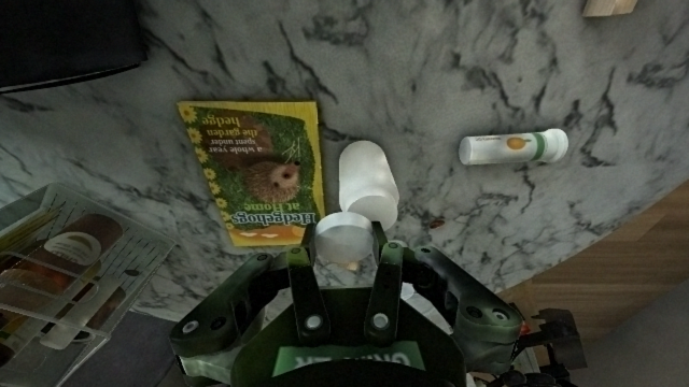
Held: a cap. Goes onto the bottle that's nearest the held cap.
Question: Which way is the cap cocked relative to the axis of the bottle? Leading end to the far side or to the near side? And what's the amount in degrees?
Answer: 4° to the near side
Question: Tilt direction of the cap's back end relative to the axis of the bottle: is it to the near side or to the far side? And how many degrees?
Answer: 4° to the far side
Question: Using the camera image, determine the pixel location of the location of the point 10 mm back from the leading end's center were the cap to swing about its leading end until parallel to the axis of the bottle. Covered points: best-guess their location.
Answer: (344, 242)
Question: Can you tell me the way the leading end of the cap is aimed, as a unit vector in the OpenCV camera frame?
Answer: [-0.03, -0.63, 0.77]
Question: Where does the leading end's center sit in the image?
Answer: (344, 232)
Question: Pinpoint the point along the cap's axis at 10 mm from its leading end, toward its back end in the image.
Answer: (344, 242)
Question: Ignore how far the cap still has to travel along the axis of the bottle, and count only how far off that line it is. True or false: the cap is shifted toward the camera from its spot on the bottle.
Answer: False
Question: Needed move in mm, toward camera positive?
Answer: 10.6 mm
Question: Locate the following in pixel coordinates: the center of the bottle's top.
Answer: (371, 216)
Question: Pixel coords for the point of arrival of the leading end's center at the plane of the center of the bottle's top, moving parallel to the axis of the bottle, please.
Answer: (344, 228)
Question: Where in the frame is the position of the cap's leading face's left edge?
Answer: (315, 235)
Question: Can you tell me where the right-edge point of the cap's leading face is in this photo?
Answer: (373, 230)
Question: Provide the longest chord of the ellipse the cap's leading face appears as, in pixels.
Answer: 59
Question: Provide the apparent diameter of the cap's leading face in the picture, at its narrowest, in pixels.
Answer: 39
